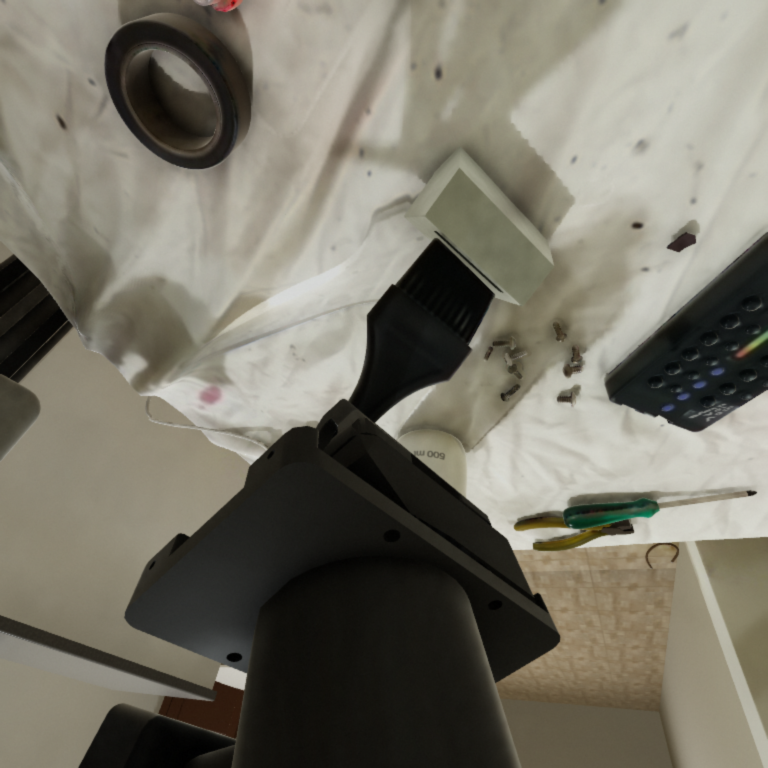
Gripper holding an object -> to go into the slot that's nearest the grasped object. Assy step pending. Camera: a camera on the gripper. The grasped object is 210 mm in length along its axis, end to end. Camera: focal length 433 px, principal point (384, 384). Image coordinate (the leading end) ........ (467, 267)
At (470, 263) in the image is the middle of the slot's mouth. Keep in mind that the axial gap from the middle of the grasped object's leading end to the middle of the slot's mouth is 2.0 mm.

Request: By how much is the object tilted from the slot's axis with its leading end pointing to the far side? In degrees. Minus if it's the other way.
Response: +7

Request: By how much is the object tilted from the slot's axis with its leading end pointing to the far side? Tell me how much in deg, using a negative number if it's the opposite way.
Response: +7
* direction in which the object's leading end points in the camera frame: [0.59, -0.81, 0.00]
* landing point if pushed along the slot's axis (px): (470, 263)
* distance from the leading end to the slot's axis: 0.2 mm
